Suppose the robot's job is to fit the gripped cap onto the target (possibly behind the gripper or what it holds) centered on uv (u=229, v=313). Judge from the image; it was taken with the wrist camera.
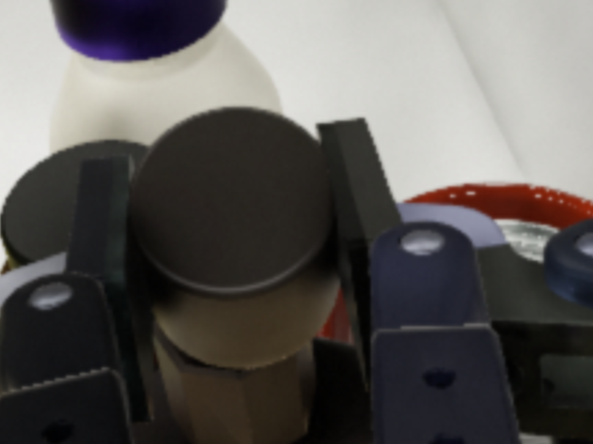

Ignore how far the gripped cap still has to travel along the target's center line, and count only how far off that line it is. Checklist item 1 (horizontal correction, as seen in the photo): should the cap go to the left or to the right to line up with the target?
Left
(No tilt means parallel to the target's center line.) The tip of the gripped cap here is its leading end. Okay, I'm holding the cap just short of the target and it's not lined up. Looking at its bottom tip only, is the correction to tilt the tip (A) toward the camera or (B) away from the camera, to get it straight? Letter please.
A
